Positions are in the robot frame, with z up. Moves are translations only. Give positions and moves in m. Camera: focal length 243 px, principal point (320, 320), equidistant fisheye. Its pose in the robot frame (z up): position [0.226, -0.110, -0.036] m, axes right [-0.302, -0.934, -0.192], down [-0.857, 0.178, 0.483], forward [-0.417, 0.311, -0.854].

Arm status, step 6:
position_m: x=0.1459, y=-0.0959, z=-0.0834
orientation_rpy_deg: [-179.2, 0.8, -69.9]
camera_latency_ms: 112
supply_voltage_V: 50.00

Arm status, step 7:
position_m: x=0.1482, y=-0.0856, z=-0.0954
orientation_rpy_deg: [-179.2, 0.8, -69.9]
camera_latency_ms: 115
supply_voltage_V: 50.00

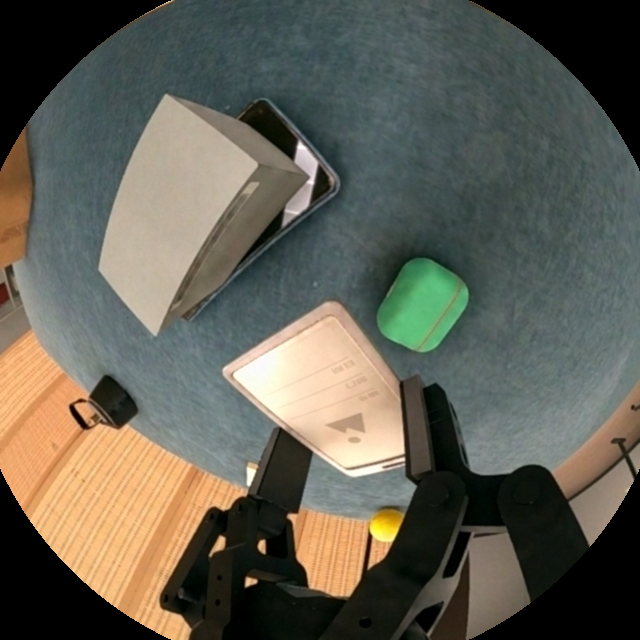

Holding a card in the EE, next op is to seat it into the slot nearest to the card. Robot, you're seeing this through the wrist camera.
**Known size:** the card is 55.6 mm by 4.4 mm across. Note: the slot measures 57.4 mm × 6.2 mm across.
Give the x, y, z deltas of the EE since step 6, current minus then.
x=0.0023, y=0.0103, z=-0.0120
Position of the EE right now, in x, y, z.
x=0.1482, y=-0.0856, z=-0.0954
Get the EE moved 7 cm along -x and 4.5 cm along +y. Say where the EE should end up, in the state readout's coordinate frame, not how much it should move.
x=0.0782, y=-0.0406, z=-0.0954
